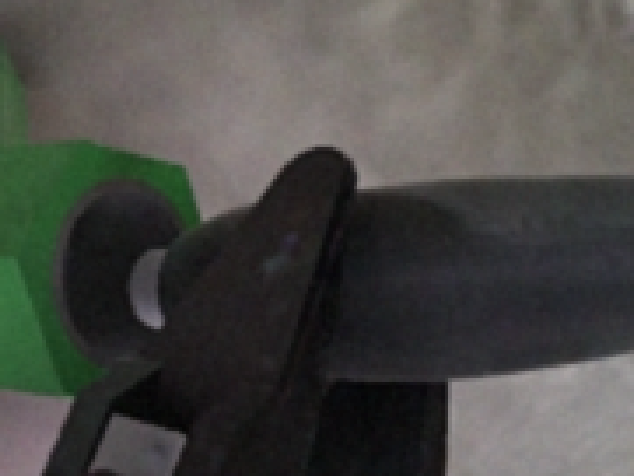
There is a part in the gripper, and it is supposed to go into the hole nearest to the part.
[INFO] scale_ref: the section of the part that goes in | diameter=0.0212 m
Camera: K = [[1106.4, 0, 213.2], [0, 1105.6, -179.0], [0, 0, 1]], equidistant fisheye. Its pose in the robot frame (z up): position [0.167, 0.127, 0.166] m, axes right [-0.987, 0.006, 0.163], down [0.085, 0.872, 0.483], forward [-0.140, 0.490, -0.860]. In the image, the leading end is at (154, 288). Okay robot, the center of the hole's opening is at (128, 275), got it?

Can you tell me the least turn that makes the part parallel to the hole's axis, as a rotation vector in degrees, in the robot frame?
[0, 0, 0]
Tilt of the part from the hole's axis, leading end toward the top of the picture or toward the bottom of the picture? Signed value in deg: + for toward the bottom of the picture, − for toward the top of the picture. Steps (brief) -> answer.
Leading end at (154, 288)
50 mm back along its center line: (508, 275)
If it were straight, that would be at (508, 276)
The difference has a component of 1.5 px toward the top of the picture
At about 9.5 px/mm, that's 1.5 / 9.5 = 0.2 mm
Its rear end leans asin(0.2 / 50) = 0° that way
Answer: 0
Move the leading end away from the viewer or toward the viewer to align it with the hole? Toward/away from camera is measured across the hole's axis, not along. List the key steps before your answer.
Leading end at (154, 288), hole at (128, 275)
Gap along the axis ≈ 1.2 mm
Pushed straight in, it lands at (147, 288)
Its miss has a component of 19.7 px away from the viewer
Scale that way ≈ 5.5 px/mm
Offset = 19.7 / 5.5 = 3.6 mm
Answer: toward
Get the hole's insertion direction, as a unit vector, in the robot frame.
[0.68, 0.53, -0.51]
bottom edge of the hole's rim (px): (128, 361)
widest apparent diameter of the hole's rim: 172 px
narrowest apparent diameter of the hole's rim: 126 px
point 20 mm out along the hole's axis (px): (249, 274)
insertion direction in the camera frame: [-0.75, 0.27, 0.60]
